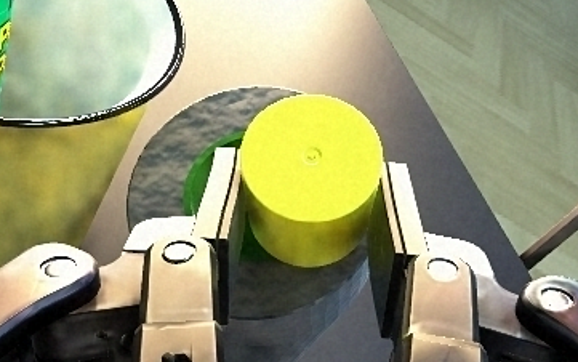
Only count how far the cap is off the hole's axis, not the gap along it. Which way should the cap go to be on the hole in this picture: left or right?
left
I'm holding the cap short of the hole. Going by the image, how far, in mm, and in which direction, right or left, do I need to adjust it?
12.8 mm, left
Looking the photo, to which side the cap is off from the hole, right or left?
Right
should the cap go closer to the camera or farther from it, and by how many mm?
farther from the camera, 8.6 mm
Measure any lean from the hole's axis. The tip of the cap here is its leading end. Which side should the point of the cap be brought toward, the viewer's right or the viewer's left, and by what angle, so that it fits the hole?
The viewer's right, 1.8°
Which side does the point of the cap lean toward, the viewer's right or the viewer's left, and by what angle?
The viewer's left, 1.8°
